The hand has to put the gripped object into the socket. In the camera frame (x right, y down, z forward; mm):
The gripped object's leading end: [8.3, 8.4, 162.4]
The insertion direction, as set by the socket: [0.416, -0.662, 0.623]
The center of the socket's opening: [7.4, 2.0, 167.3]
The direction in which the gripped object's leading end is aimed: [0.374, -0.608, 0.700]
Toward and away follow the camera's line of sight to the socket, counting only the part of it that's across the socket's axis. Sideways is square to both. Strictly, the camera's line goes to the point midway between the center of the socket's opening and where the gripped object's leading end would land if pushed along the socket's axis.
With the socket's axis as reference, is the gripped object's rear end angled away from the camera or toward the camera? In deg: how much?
toward, 6 degrees
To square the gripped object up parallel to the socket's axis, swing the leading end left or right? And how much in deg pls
right, 1 degree
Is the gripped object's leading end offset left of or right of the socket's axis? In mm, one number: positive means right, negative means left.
4.2
